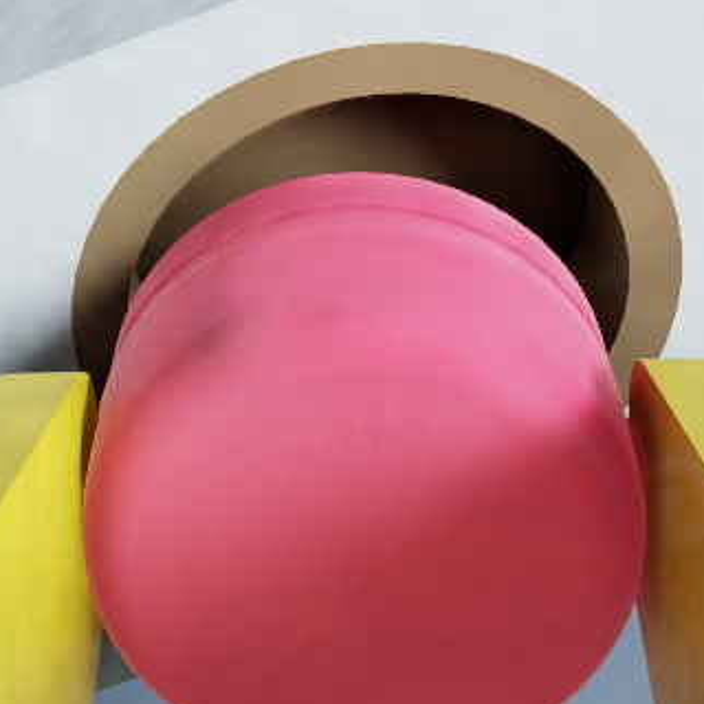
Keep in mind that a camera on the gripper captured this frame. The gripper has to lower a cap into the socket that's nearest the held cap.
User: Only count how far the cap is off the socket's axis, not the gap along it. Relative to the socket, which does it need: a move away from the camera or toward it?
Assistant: toward
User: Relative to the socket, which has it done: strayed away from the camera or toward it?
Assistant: away
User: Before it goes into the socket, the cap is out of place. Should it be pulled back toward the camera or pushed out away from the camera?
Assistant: Pulled back
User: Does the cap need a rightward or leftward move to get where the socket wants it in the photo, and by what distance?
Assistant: Rightward, 2.5 mm
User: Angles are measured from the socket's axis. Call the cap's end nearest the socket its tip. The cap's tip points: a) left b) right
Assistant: b
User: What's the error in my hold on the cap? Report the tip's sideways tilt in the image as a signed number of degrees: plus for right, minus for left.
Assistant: 6°
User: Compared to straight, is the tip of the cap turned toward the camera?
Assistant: No
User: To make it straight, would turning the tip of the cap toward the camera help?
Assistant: Yes
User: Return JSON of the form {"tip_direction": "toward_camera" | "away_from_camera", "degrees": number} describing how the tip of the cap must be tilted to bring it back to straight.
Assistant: {"tip_direction": "toward_camera", "degrees": 8}
